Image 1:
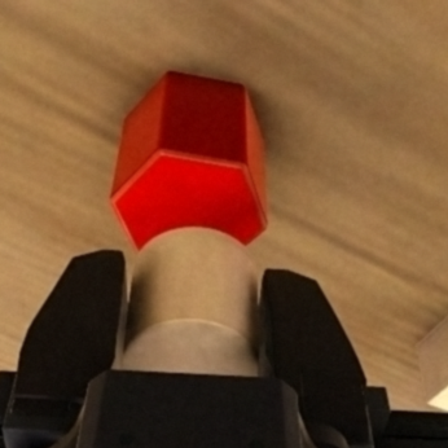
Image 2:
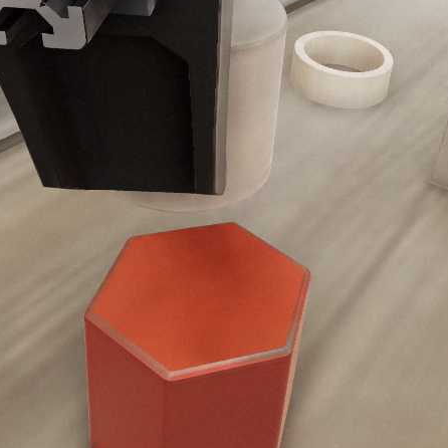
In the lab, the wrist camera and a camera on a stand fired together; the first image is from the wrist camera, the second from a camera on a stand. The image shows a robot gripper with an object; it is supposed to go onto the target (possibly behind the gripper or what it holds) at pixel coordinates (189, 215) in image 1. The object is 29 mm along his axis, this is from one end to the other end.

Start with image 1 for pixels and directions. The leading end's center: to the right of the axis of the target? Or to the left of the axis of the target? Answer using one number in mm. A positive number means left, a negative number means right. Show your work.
Leading end at (195, 272), target at (189, 215)
Gap along the axis ≈ 26.8 mm
Pushed straight on, it lands at (199, 200)
Its miss has a component of 8.7 px right
Scale that way ≈ 3.87 px/mm
Offset = 8.7 / 3.87 = 2.2 mm
Answer: -2.2

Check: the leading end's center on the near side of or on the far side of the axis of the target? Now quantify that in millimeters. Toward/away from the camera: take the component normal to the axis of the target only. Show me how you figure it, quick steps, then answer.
Image 1: leading end at (195, 272), target at (189, 215)
Image 2: leading end at (185, 162), target at (205, 288)
Let g be the gap along the axis, d the offset away from image 1's camera, and s the offset to the right in image 1
s ≈ 2.2 mm
In image 1 it looks 13.1 mm out along the axis: 0.64 g + 0.77 d - 0.01 s = 13.1
In image 2 it looks -4.9 mm across the axis (right is positive): 0.99 d + 0.1 s = -4.9
Solving: g = 26.7 mm, d = -5.2 mm
Answer: 5.2 mm to the near side

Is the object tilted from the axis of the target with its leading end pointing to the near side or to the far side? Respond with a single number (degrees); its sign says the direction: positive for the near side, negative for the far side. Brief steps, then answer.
Leading end at (195, 272)
20 mm back along its center line: (192, 336)
If it were straight, that would be at (191, 337)
The difference has a component of 0.8 px to the near side
At about 3.1 px/mm, that's 0.8 / 3.1 = 0.3 mm
Its rear end leans asin(0.3 / 20) = 1° that way, so its leading end points to the far side
Answer: -1
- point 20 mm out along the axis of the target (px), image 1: (186, 268)
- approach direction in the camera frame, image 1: [0.03, -0.72, 0.69]
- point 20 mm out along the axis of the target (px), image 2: (211, 205)
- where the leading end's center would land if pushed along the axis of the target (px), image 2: (179, 277)

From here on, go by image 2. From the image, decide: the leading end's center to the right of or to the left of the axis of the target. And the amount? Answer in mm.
4.8 mm left
